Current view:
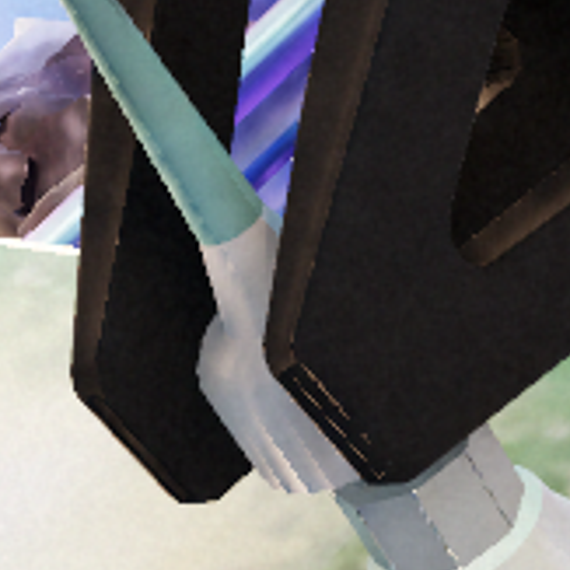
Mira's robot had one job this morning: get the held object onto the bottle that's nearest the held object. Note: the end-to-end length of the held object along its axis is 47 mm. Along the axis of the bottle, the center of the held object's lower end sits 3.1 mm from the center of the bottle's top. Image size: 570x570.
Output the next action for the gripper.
Move the held object 1.6 mm right and 1.1 mm toward the camera. Then slide it straight on.

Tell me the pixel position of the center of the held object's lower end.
(359, 419)

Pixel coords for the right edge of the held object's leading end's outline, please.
(455, 358)

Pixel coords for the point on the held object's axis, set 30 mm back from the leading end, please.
(145, 90)

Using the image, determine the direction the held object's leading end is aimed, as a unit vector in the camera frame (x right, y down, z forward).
[0.48, 0.76, 0.43]

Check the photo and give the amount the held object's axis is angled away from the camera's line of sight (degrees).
61 degrees

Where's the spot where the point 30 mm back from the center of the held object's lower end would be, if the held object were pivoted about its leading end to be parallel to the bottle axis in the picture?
(151, 88)

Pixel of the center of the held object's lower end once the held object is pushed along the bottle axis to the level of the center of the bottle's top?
(379, 451)

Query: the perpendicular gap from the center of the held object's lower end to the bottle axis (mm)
1.9 mm
